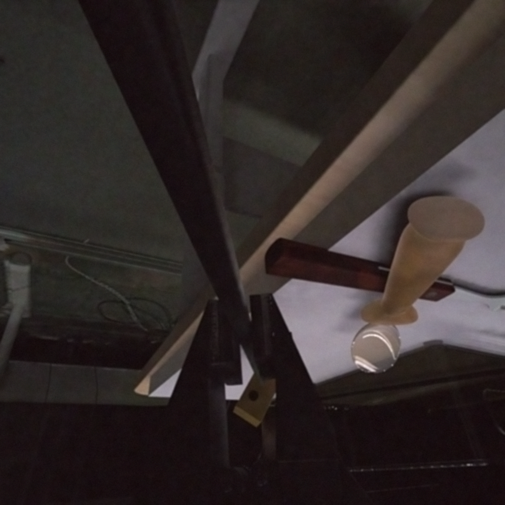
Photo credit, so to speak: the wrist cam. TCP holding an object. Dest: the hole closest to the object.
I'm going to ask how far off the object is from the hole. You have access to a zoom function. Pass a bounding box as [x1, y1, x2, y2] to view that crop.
[200, 360, 300, 460]
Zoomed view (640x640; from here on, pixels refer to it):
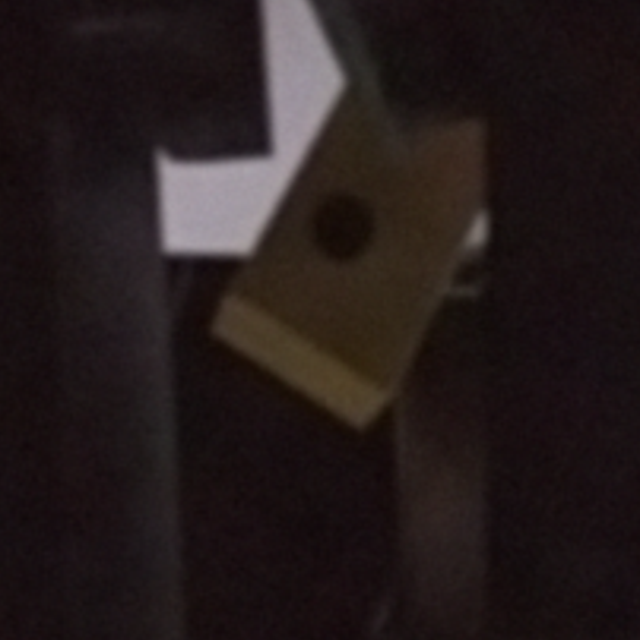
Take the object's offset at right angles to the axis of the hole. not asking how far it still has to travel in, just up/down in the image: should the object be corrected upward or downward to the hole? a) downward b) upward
a
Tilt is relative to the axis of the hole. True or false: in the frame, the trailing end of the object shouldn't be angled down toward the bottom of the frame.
True
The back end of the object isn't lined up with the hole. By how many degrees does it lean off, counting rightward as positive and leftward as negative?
-10°
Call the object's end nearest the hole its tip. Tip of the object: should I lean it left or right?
Left.
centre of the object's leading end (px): (398, 148)
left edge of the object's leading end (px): (379, 148)
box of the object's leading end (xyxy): [379, 128, 417, 168]
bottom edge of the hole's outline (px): (342, 262)
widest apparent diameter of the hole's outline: 70 px
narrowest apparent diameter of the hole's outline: 65 px
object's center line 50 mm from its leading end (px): (370, 67)
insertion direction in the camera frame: [-0.11, 0.56, 0.82]
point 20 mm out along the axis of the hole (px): (366, 182)
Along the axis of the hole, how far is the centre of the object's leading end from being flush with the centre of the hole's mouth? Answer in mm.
Can't tell exactly from nearly end-on: roughly 0 to 19 mm. A look from the side would help.
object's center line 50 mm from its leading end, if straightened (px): (479, 6)
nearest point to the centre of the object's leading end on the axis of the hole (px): (344, 223)
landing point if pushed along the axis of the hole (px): (396, 152)
